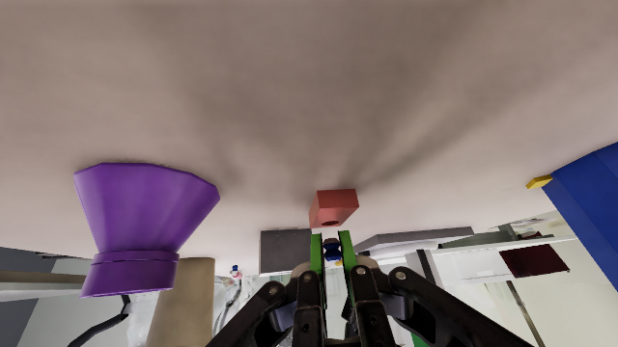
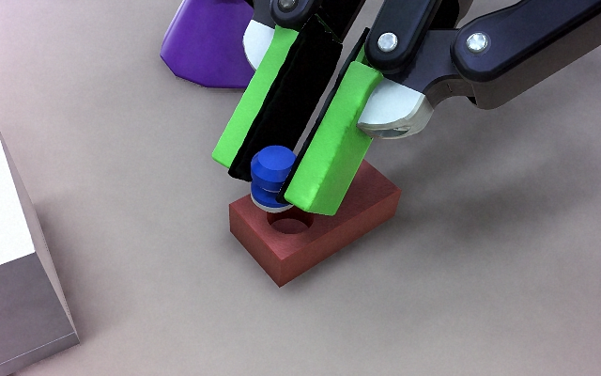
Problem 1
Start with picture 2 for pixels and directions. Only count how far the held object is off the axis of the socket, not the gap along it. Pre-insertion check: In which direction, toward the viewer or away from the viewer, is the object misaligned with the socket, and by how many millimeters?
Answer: Toward the viewer, 4 mm

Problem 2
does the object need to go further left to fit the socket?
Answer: no

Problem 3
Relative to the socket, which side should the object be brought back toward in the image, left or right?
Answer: Right

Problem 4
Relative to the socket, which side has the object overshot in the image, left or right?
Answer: Left
